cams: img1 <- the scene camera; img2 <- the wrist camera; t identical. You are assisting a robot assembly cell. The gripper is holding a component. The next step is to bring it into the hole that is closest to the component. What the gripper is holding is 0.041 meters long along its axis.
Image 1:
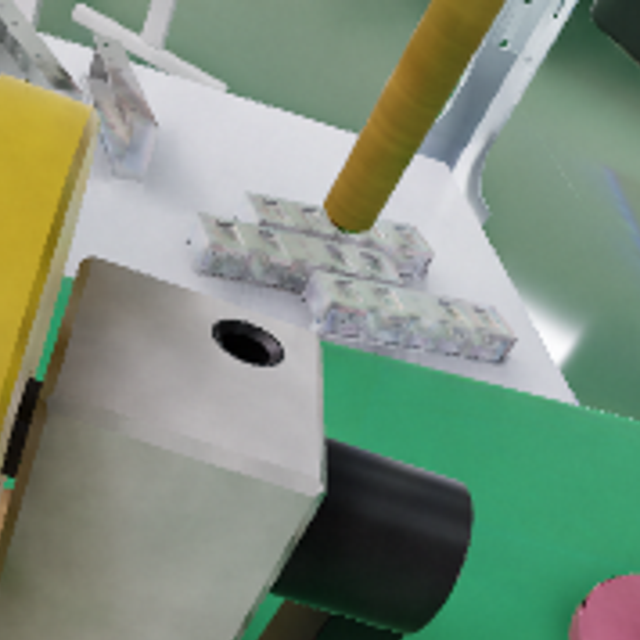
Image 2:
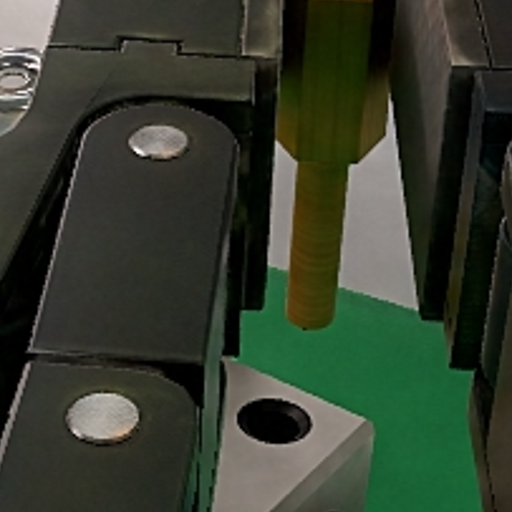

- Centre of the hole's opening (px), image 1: [248, 342]
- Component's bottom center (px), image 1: [343, 221]
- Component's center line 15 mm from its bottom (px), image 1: [435, 58]
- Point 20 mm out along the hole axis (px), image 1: [334, 148]
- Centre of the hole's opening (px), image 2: [274, 420]
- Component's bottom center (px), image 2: [309, 319]
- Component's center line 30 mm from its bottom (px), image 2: [331, 71]
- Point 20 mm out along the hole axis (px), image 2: [291, 260]
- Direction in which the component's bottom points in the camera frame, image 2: [-0.03, 0.83, 0.56]
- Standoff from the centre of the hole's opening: 14.8 mm
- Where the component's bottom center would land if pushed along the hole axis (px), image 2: [296, 438]
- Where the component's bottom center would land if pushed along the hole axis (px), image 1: [278, 358]
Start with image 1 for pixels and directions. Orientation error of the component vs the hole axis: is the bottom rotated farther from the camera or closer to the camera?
Farther
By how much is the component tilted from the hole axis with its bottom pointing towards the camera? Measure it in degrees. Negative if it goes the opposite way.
-6.6
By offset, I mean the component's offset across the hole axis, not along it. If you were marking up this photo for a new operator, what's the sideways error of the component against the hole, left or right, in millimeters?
Right, 3.5 mm
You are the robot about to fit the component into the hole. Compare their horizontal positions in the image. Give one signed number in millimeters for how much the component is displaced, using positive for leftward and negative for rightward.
-3.5 mm
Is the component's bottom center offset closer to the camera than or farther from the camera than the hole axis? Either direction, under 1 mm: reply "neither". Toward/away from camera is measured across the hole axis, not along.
neither
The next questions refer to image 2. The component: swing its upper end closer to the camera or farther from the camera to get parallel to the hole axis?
Farther
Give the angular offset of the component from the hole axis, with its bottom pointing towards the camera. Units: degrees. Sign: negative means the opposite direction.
-7.5
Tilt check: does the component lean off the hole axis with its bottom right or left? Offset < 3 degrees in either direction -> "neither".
neither
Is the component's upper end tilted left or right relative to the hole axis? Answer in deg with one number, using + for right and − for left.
-1.3
